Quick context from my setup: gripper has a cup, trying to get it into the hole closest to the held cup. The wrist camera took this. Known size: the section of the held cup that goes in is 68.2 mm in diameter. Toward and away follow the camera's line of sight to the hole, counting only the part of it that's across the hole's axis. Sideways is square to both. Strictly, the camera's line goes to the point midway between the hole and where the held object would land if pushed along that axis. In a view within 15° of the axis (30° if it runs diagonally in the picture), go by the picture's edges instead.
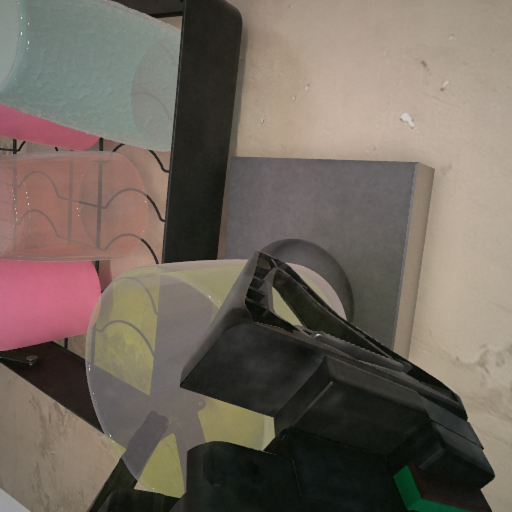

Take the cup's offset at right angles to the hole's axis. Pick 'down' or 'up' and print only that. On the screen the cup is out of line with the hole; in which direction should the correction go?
up
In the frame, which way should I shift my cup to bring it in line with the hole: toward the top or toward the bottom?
top
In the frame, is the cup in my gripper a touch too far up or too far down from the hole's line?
down
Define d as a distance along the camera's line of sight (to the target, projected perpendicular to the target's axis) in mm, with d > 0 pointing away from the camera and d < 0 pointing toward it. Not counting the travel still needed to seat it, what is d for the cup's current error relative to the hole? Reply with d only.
-4.1
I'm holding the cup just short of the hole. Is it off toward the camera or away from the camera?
It's off toward the camera.
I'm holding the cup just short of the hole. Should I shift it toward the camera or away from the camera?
I should shift it away from the camera.
